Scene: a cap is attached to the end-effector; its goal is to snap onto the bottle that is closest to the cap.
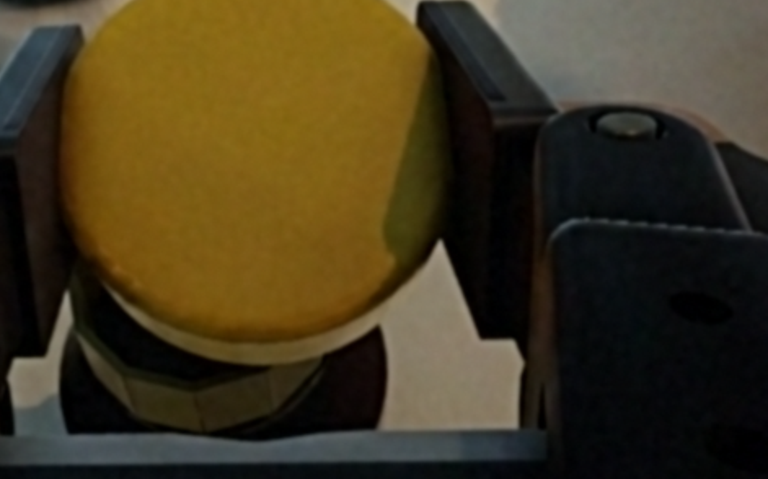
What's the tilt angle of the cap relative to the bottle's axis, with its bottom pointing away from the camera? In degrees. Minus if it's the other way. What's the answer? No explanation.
17.6
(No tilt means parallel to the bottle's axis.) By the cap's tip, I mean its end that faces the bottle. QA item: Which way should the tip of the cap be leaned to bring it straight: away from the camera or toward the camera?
The tip should be leaned 17.6° toward the camera.
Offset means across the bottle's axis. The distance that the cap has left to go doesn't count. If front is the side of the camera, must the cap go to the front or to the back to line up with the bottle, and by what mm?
To the back, 4.4 mm.
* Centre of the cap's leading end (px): (255, 181)
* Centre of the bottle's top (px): (195, 263)
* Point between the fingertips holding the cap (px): (250, 91)
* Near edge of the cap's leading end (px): (294, 363)
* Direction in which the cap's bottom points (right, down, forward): [0.09, 0.41, 0.91]
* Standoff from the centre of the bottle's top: 21.6 mm
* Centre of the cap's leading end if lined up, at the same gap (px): (171, 167)
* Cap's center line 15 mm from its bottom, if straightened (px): (243, 96)
